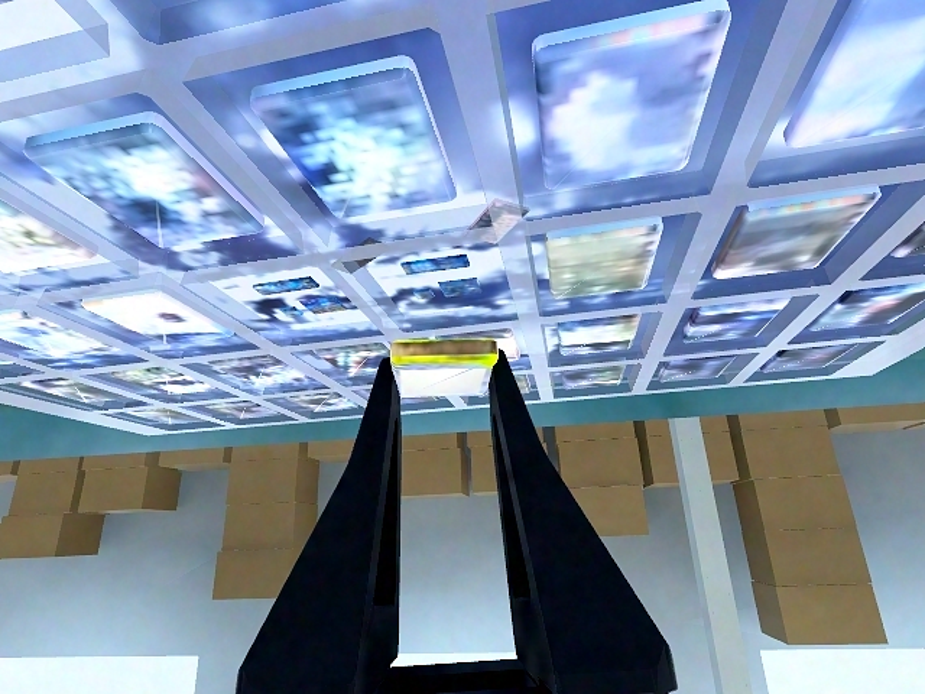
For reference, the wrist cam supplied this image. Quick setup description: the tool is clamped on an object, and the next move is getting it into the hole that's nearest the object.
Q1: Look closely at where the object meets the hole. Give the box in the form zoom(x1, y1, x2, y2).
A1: zoom(280, 140, 600, 460)
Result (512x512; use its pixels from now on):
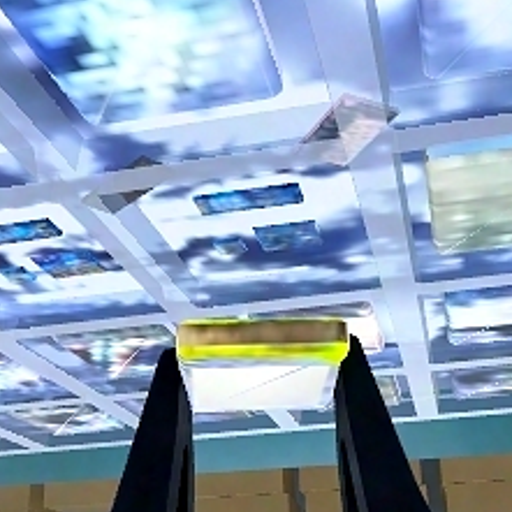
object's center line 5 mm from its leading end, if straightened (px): [260, 382]
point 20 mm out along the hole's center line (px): [261, 362]
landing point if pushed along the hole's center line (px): [258, 268]

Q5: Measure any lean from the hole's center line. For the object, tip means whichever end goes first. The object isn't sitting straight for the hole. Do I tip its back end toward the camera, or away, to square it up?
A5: Away

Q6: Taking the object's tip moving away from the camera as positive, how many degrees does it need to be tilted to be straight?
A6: -2°
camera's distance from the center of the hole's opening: 13.8 cm

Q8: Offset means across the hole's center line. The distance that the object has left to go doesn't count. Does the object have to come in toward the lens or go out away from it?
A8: in

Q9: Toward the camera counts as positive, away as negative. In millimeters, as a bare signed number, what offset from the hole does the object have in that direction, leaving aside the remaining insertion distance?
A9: -8.4

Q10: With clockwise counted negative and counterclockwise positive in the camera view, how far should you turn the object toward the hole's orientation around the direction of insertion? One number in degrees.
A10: +15°

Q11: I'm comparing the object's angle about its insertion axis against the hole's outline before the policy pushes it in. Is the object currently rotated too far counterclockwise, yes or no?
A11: No.

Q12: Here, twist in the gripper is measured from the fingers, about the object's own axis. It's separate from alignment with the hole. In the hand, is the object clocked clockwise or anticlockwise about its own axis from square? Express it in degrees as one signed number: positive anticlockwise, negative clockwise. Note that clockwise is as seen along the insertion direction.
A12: -3
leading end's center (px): [260, 354]
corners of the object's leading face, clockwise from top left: [175, 319], [349, 315], [327, 381], [187, 385]
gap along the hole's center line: 15.8 mm

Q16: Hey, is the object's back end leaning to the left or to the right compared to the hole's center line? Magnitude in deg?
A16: 1° right
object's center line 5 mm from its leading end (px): [261, 382]
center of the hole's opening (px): [258, 247]
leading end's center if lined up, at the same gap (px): [260, 337]

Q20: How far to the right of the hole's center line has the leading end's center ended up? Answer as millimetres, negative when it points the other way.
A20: -0.1
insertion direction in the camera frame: [-0.04, -0.94, 0.34]
